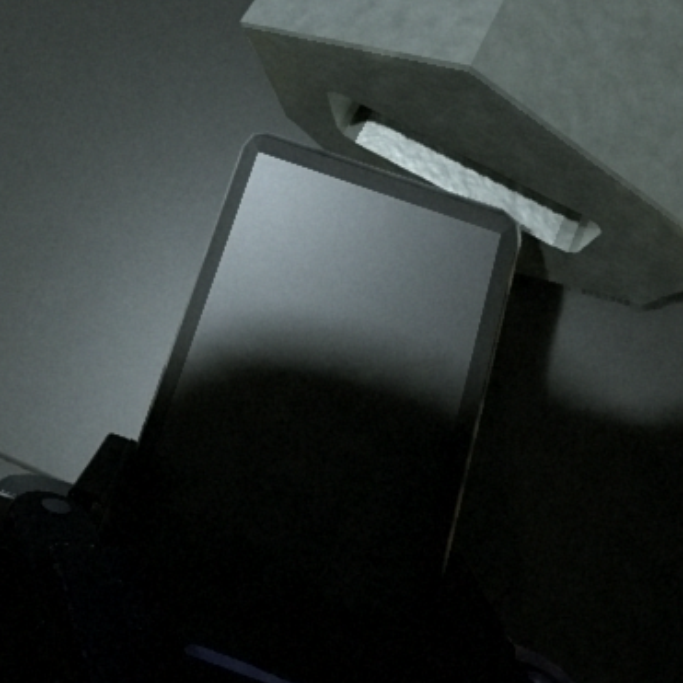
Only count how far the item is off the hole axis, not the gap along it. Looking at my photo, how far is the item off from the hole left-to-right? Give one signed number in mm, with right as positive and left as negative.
-14.4 mm
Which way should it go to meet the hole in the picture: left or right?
Right
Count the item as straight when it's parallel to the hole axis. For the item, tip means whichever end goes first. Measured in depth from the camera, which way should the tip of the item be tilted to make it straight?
Away from the camera
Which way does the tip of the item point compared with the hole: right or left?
Left
